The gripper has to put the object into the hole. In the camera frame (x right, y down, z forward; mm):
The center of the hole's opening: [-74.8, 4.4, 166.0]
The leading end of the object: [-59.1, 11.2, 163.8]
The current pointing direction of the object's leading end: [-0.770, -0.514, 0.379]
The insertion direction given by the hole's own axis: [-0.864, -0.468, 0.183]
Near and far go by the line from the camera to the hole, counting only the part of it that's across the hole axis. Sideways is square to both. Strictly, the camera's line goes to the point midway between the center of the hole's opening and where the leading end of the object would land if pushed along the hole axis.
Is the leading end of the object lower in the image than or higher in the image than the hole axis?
higher

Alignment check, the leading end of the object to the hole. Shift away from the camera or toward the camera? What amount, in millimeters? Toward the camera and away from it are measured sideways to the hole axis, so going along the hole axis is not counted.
toward, 0.5 mm

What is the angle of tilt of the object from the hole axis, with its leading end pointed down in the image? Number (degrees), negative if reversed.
-8

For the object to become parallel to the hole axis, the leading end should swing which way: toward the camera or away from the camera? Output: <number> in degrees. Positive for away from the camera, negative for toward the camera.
-10
